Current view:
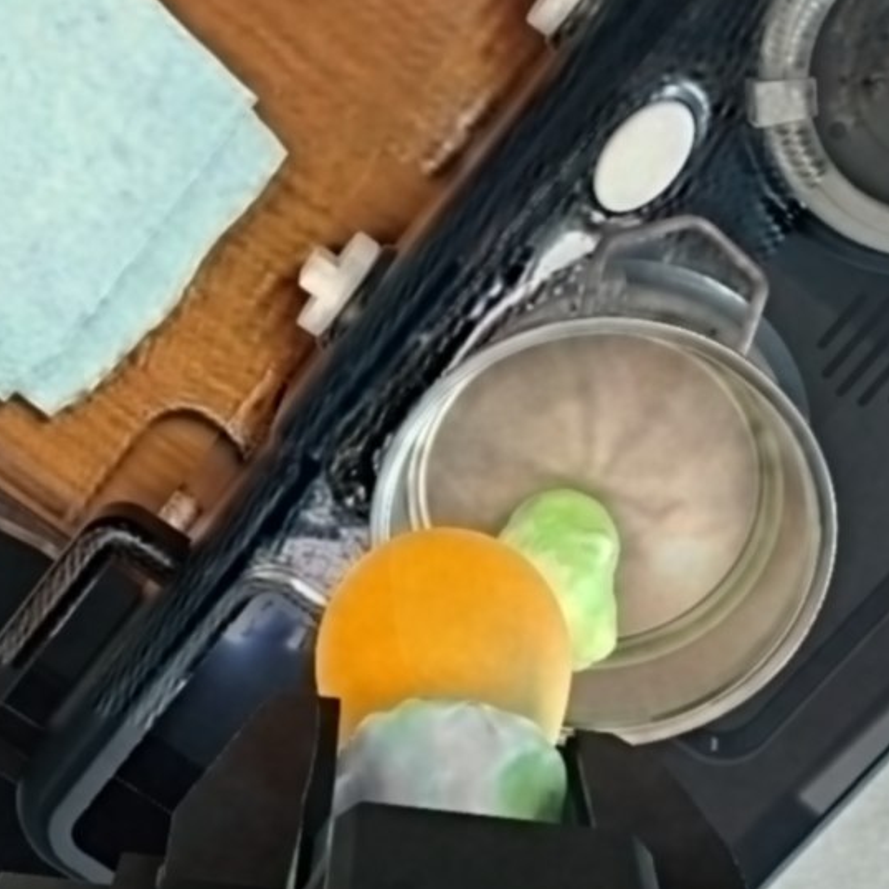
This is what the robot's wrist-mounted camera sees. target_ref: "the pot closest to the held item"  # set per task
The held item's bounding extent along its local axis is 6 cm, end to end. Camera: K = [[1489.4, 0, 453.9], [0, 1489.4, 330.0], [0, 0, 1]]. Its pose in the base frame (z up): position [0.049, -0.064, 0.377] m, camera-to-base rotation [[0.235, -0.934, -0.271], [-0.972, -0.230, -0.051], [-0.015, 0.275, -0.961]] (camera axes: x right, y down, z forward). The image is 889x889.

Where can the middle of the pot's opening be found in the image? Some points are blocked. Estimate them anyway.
[602, 542]
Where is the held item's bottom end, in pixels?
[443, 630]
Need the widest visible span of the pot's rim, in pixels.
445 px
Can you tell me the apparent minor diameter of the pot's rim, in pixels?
406 px
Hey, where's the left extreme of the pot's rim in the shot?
[381, 559]
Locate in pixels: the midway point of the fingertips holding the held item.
[443, 773]
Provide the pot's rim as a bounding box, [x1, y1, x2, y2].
[382, 329, 824, 738]
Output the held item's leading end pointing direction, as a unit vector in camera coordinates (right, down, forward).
[-0.01, -0.29, 0.96]
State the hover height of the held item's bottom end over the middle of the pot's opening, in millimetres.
79.4 mm
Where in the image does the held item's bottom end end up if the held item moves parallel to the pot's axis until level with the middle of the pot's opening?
[452, 453]
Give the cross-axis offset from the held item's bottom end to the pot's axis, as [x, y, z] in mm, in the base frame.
[-11.8, -36.0, 0.0]
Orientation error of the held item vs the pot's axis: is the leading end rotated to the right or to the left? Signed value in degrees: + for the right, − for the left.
-1
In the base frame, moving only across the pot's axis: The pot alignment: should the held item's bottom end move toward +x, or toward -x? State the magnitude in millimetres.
-x, 11.8 mm
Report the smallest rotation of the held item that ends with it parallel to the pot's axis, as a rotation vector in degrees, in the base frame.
[-1, 0, 0]
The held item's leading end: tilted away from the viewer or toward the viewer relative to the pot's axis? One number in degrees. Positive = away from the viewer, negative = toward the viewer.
-1
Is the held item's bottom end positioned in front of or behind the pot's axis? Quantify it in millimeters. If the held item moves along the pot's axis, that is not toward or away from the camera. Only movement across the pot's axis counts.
In front, 22.9 mm
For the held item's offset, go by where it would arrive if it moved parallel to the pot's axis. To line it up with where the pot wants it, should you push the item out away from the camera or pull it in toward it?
Push out
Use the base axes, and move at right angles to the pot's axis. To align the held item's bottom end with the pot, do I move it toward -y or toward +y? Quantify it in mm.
-y, 36.0 mm
